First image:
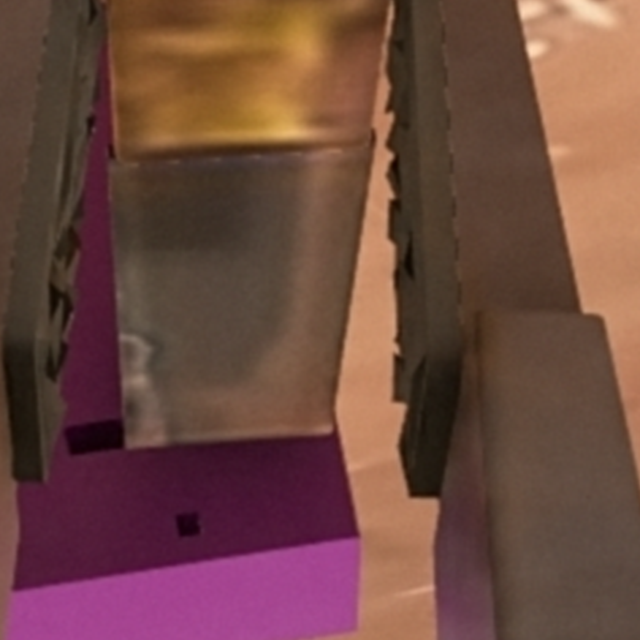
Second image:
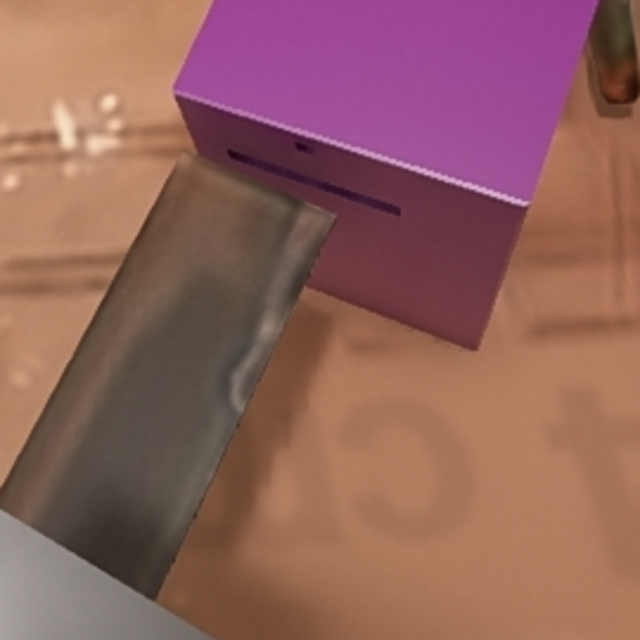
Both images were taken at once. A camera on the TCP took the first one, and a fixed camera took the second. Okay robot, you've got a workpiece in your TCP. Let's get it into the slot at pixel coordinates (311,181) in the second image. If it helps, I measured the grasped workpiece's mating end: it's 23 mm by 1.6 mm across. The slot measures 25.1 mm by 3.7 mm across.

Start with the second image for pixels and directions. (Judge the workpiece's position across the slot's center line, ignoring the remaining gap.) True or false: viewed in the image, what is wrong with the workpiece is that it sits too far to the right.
False
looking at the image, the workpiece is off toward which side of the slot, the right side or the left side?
the left side
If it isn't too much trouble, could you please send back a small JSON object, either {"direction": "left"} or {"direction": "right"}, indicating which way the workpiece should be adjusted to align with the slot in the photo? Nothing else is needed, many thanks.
{"direction": "right"}
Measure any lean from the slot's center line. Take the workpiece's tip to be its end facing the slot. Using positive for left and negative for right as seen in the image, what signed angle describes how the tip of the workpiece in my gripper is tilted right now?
-3°
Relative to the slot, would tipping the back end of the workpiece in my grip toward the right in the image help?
Yes
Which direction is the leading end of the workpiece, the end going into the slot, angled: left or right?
right
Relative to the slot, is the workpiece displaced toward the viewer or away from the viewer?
Toward the viewer
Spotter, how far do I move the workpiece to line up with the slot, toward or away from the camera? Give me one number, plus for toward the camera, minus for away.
-2.6 mm
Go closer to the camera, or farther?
Farther.
